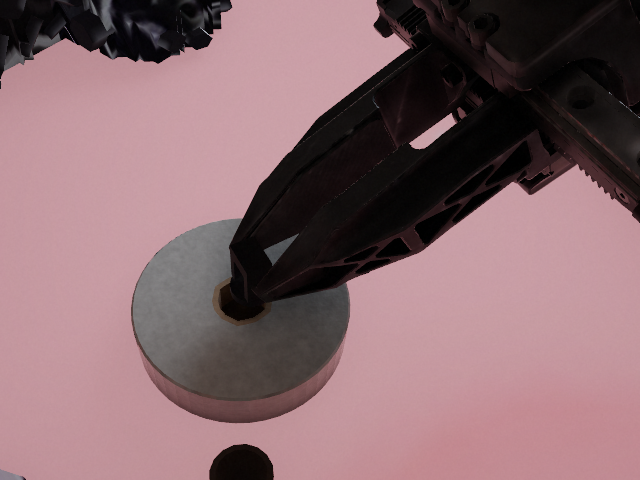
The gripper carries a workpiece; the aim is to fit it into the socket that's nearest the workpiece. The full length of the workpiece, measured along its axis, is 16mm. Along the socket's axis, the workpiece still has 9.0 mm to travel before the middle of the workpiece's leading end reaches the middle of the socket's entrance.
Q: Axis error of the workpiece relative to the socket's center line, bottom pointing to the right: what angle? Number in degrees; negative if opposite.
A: 0
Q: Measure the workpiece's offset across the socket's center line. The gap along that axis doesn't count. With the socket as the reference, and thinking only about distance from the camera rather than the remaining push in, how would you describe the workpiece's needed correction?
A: Further from the camera
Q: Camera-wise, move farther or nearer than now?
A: Farther
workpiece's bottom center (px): (251, 290)
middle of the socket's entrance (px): (242, 299)
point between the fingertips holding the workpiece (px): (244, 277)
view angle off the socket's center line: 34 degrees
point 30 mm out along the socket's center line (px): (239, 231)
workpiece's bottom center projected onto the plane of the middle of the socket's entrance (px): (252, 308)
